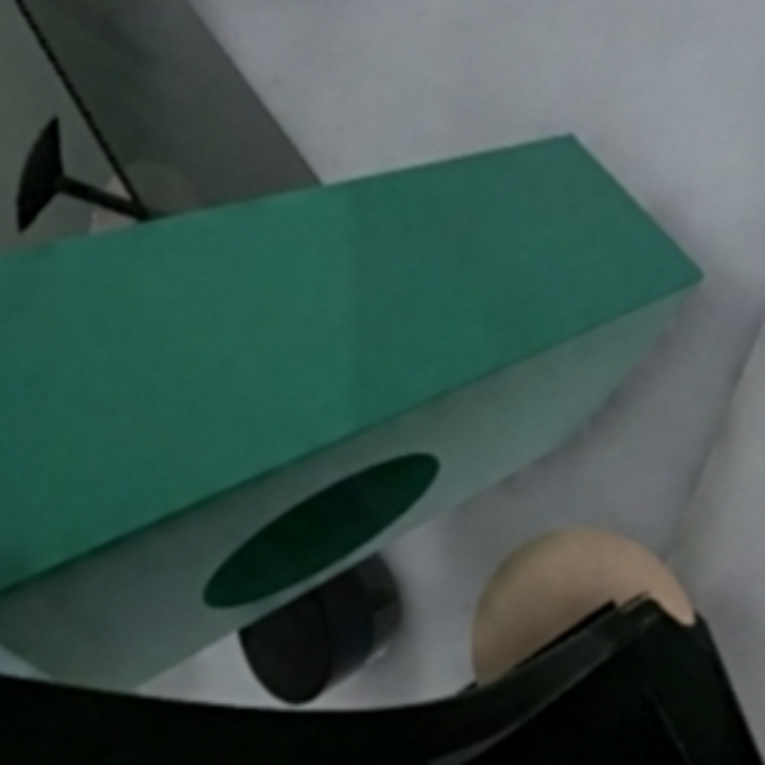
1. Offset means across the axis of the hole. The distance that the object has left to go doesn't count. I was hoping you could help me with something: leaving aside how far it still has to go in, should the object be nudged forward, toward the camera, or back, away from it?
forward
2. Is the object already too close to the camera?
No
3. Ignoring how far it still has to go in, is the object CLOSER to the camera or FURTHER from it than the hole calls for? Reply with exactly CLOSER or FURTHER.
FURTHER
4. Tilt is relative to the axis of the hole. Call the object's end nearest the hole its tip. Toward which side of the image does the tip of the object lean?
Right
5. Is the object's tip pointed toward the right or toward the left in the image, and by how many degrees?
Toward the right, 1.9°
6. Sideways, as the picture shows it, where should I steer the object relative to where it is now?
Further left
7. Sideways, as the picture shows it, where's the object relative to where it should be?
Too far right
